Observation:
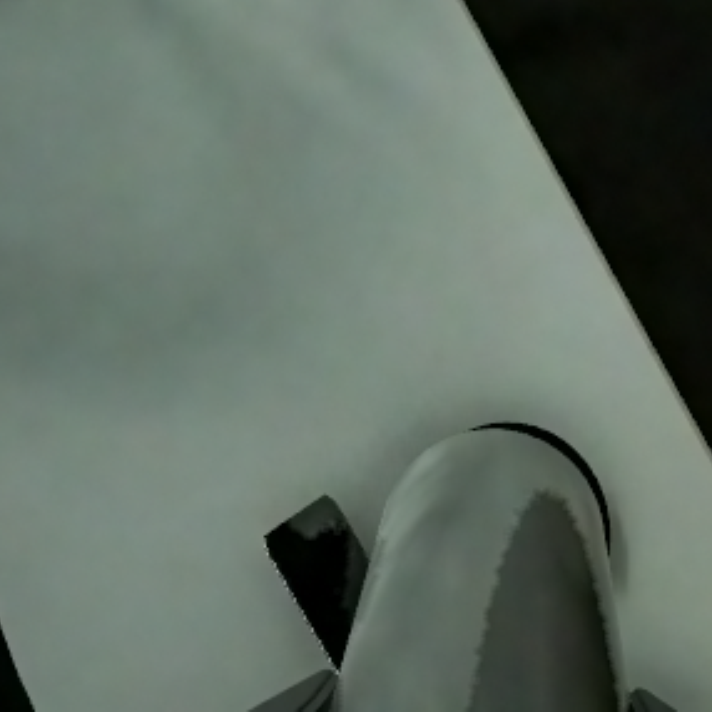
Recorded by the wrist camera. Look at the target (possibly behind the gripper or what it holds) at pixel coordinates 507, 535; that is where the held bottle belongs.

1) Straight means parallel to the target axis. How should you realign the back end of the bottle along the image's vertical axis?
Tilt it up
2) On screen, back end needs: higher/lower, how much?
Higher, 18.3°
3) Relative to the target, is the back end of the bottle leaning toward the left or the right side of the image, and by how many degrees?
Toward the left side, 10.9 degrees
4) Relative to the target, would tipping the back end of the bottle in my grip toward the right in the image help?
Yes
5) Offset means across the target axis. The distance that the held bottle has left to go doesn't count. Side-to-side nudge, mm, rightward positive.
4.8 mm
